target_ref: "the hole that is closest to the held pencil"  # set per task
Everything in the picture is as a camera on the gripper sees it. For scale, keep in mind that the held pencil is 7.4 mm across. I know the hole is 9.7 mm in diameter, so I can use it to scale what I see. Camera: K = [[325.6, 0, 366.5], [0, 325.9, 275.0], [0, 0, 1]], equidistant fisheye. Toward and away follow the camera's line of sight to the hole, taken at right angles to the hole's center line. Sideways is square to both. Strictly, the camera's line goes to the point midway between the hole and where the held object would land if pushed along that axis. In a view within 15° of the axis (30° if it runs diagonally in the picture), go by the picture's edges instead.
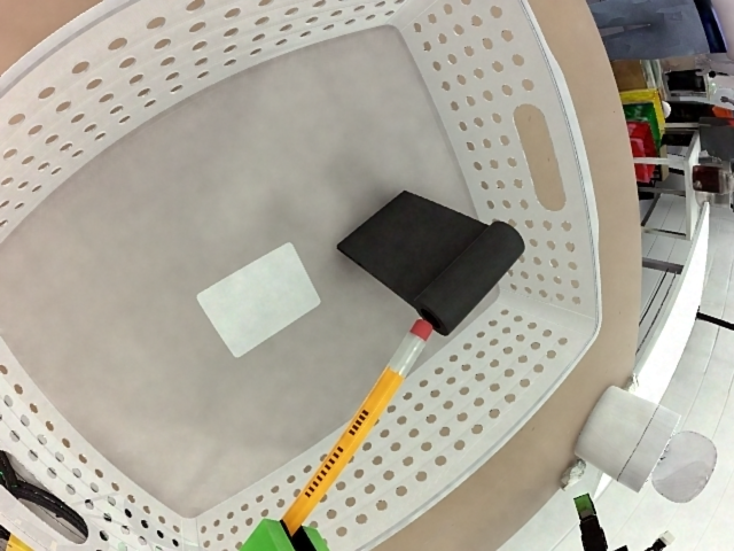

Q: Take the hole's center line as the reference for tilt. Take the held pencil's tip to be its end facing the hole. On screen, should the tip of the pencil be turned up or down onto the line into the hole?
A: down
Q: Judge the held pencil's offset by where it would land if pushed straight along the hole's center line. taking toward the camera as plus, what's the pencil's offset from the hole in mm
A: +4.9 mm
